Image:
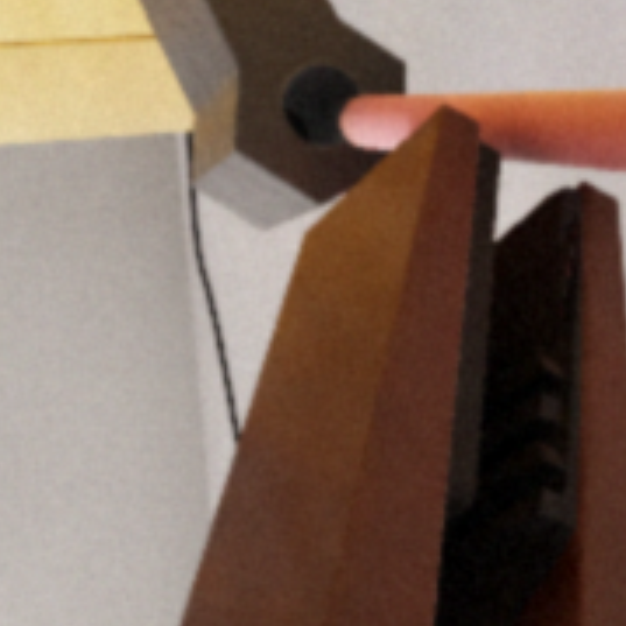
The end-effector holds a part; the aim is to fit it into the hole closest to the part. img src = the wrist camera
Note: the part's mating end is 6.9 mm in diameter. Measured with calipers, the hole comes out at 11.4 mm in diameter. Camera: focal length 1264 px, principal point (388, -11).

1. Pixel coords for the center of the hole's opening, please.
(323, 104)

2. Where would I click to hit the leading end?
(358, 121)

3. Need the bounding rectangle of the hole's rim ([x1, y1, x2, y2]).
[283, 64, 363, 145]

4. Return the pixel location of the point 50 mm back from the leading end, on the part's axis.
(532, 127)

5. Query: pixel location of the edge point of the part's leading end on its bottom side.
(356, 144)

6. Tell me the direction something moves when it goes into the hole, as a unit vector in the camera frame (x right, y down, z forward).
[-0.30, 0.26, 0.92]

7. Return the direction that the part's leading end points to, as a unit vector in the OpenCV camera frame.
[-0.36, 0.08, 0.93]

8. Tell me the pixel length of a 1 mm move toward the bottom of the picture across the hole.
7.1

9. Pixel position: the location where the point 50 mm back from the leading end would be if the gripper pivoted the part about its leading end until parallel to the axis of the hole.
(498, 35)

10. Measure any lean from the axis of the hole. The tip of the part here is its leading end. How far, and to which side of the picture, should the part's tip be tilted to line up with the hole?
4° to the right

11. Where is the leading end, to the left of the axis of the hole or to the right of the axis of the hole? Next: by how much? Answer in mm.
right, 3.4 mm

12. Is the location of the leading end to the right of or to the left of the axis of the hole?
right

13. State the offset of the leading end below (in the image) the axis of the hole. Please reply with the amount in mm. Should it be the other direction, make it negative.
3.1

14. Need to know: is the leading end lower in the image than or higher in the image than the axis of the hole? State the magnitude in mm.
lower, 3.1 mm

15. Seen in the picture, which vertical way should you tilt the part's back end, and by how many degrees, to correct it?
Up, 10°

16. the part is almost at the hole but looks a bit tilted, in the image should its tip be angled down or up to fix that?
its tip should be angled down.
